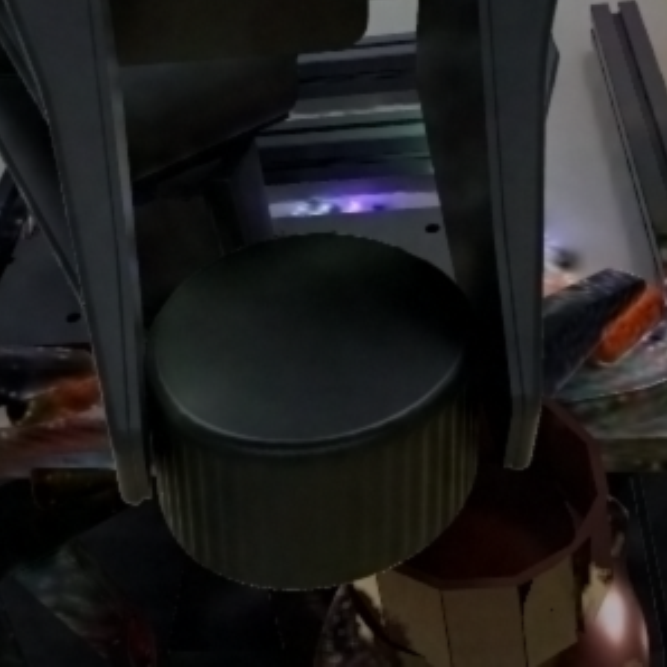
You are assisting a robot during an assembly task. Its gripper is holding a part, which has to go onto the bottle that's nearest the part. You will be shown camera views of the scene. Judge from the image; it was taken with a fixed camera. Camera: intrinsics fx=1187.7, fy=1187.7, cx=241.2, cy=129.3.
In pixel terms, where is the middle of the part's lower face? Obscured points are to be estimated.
[320, 467]

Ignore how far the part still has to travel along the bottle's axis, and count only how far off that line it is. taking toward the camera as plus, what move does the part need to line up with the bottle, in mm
-5.7 mm

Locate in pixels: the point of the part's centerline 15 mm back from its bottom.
[316, 368]

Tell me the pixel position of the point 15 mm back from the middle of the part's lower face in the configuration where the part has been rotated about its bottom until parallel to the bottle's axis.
[299, 373]

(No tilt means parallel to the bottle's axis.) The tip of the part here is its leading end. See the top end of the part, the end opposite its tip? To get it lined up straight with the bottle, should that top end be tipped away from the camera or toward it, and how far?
Toward the camera, 1.9 degrees.

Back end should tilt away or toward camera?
toward

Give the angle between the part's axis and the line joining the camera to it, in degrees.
45.1°

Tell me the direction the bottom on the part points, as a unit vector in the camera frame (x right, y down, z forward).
[0.06, 0.87, 0.48]

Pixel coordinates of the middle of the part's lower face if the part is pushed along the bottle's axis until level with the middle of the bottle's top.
[334, 533]

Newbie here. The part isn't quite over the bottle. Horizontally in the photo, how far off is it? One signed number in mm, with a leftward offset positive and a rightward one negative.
+17.6 mm

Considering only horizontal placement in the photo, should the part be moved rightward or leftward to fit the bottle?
It should be moved rightward.

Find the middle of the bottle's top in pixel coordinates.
[469, 476]
